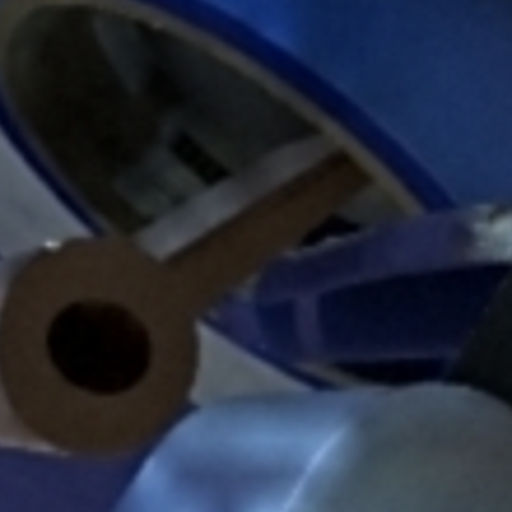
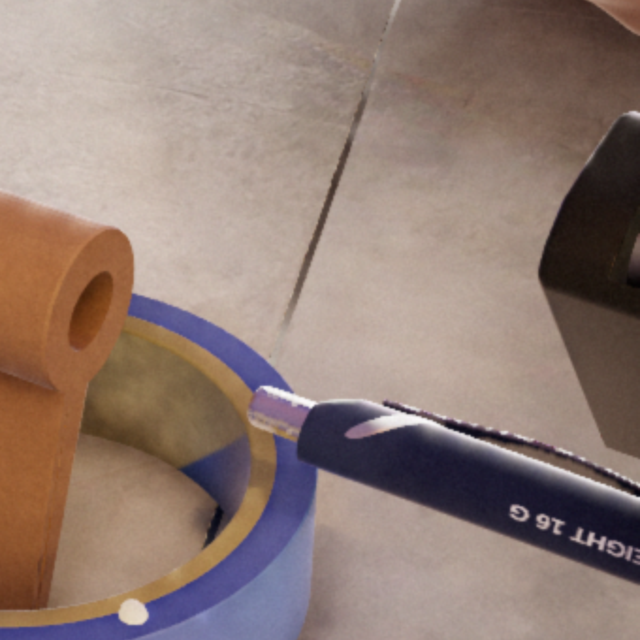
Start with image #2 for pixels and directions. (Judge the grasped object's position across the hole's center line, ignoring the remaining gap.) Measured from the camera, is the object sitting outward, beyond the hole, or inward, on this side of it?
Outward

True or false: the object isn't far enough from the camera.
False

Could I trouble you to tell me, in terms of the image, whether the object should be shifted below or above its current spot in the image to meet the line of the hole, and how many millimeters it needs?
Above, 4.9 mm

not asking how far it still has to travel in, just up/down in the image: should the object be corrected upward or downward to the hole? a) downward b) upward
b

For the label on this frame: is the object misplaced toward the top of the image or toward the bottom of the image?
Bottom
